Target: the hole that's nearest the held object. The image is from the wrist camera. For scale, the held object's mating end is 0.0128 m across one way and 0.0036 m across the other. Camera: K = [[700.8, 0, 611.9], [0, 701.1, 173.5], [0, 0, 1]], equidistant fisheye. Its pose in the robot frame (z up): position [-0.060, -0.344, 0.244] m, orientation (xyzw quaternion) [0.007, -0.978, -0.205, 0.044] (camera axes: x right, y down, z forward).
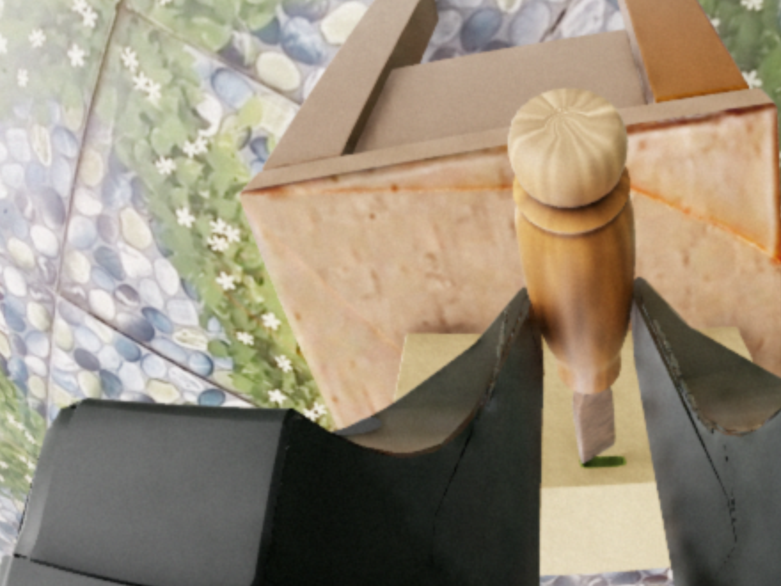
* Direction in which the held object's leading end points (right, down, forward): [0.01, 0.65, 0.76]
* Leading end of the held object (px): (598, 453)
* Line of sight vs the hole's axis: 43 deg
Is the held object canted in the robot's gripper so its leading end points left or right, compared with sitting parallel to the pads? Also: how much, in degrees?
1 deg left
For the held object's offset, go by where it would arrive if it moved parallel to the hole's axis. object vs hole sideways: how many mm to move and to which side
2 mm, right
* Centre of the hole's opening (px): (602, 461)
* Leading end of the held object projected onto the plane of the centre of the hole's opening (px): (597, 462)
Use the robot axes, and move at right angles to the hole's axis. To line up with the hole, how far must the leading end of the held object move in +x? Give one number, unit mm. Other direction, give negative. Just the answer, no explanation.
-2
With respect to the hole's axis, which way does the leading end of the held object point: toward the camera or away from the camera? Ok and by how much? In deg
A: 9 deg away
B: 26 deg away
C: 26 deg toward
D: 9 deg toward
B
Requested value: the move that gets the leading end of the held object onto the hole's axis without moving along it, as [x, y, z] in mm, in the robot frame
[-1.8, 0.0, -0.3]
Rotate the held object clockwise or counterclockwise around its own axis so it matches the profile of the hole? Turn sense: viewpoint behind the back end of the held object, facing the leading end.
Clockwise
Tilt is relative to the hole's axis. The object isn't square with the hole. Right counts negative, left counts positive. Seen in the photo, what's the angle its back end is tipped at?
3°
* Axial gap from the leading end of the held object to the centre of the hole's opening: 4 mm
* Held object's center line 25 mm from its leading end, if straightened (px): (601, 399)
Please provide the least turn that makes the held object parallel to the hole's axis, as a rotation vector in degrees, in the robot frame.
[25, -1, -6]
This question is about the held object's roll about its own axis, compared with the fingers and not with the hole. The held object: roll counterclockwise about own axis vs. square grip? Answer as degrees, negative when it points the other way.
+29
